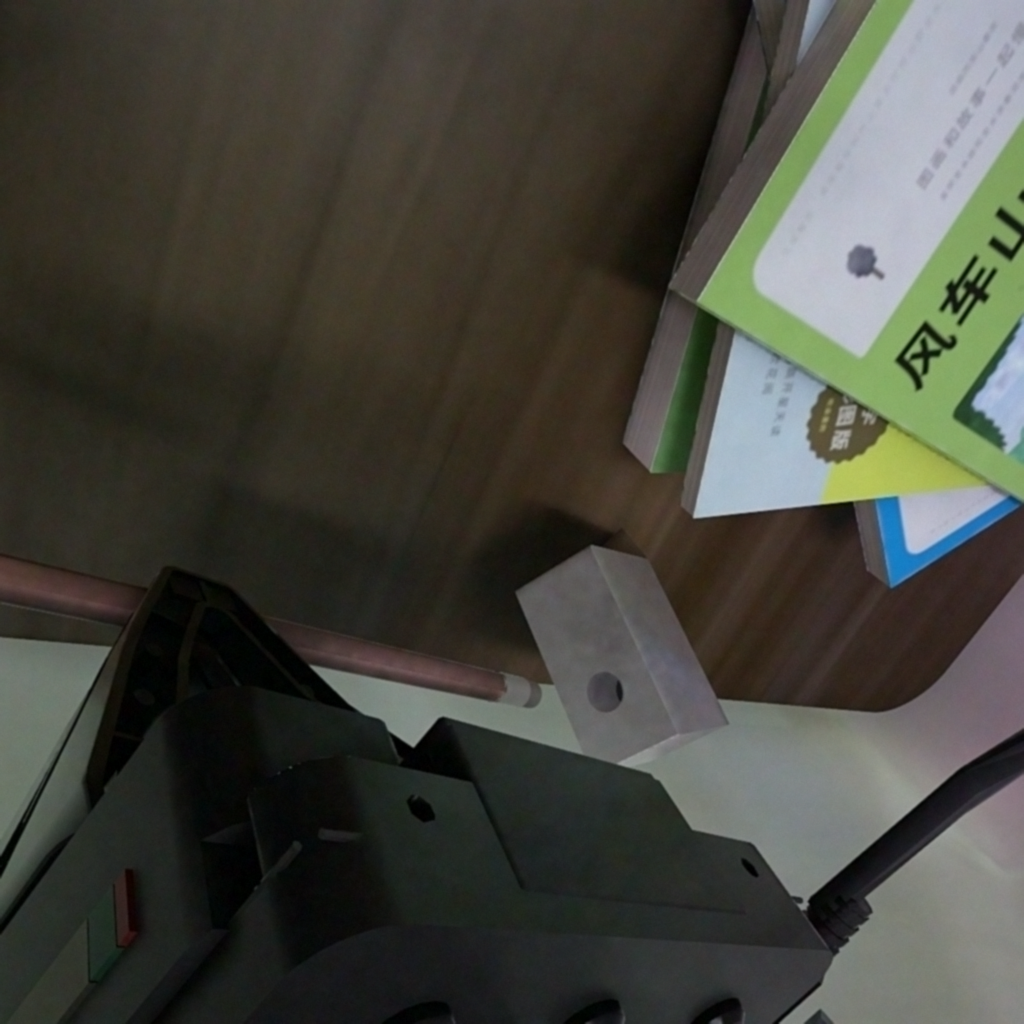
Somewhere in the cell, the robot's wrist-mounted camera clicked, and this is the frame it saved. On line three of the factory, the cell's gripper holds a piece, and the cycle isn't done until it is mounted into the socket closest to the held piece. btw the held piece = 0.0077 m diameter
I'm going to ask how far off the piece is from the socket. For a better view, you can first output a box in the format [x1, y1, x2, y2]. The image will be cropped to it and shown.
[440, 570, 650, 780]
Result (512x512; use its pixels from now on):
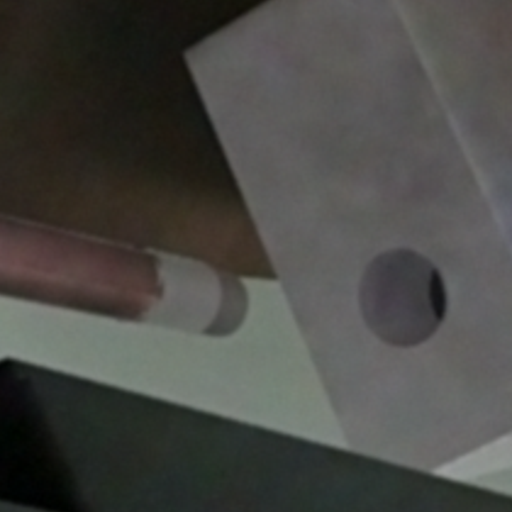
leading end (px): (228, 305)
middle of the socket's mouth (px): (401, 297)
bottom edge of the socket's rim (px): (406, 347)
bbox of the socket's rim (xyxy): [357, 248, 446, 347]
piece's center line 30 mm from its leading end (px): (33, 262)
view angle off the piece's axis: 39°
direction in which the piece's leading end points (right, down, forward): [0.64, 0.29, 0.71]
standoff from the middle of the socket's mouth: 31.6 mm
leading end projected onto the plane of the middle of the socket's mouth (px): (361, 295)
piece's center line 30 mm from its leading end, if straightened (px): (67, 318)
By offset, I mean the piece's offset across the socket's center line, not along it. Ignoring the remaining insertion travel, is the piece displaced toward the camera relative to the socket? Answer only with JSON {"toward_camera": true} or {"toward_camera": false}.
{"toward_camera": false}
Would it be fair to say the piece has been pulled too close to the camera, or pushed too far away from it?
pushed
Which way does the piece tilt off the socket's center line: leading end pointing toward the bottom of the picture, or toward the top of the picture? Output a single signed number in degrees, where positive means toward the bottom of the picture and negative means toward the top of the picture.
10
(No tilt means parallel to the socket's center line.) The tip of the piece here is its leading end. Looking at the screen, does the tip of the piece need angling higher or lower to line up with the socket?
Higher
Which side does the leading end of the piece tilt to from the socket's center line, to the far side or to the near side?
near side
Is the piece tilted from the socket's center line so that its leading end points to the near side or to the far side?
near side
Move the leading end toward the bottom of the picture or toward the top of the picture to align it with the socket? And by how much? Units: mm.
down, 0.6 mm
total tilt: 13°
